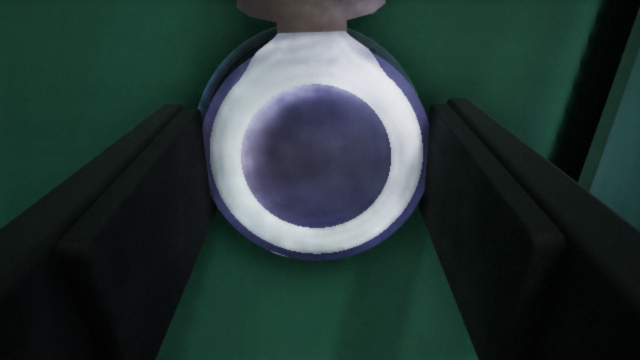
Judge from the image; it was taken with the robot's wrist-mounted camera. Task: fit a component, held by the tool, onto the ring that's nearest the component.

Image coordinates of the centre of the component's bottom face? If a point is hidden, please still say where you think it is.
(315, 122)

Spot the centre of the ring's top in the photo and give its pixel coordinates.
(309, 143)

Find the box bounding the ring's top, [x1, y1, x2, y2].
[192, 20, 427, 255]

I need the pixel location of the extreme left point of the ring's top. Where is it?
(192, 143)

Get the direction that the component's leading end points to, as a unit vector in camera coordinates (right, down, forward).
[0.01, -0.35, 0.94]

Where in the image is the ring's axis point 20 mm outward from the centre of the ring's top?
(306, 149)

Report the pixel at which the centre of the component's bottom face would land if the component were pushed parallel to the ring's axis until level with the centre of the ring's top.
(315, 122)

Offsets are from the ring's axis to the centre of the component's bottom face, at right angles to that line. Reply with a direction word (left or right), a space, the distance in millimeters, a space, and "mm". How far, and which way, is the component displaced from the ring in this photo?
right 1.2 mm

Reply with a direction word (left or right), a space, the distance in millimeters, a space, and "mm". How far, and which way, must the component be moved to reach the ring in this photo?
left 1.2 mm

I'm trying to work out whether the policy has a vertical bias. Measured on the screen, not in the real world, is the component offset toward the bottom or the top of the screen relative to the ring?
Top

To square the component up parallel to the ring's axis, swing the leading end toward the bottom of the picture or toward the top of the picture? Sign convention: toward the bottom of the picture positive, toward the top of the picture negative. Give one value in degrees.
12.3
